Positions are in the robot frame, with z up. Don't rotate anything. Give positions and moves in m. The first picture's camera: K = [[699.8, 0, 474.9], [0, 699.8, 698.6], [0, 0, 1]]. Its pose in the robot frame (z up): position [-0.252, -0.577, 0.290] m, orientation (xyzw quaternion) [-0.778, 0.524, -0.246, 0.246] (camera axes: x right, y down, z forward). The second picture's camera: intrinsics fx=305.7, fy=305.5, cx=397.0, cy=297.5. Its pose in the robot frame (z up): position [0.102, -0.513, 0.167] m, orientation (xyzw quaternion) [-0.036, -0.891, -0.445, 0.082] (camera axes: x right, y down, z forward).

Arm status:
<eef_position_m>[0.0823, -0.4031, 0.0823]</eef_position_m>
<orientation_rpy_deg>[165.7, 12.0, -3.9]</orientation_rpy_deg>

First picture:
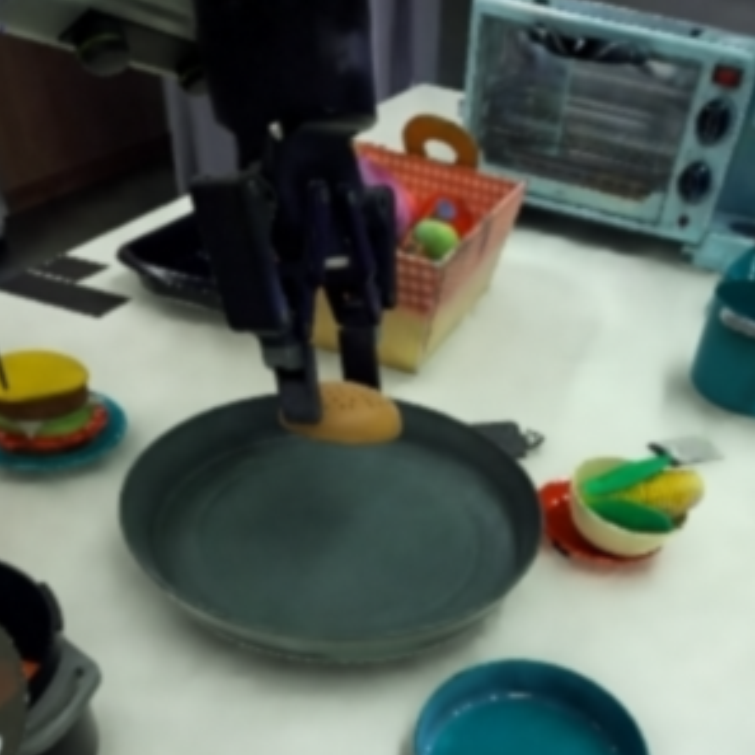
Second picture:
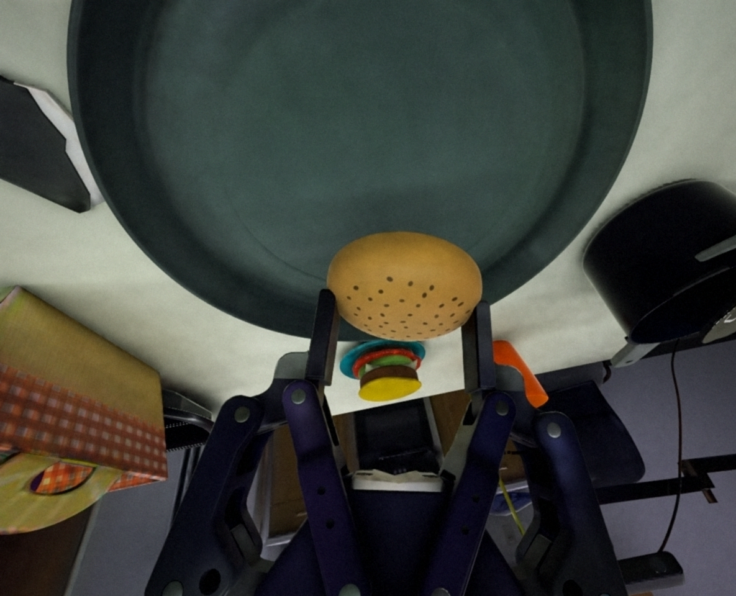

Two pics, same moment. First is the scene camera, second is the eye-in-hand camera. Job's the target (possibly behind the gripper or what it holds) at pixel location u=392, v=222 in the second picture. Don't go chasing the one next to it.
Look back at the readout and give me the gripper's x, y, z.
[0.0823, -0.4031, 0.0823]

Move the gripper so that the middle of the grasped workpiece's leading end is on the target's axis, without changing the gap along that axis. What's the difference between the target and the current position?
[-0.0017, -0.0012, 0.0000]
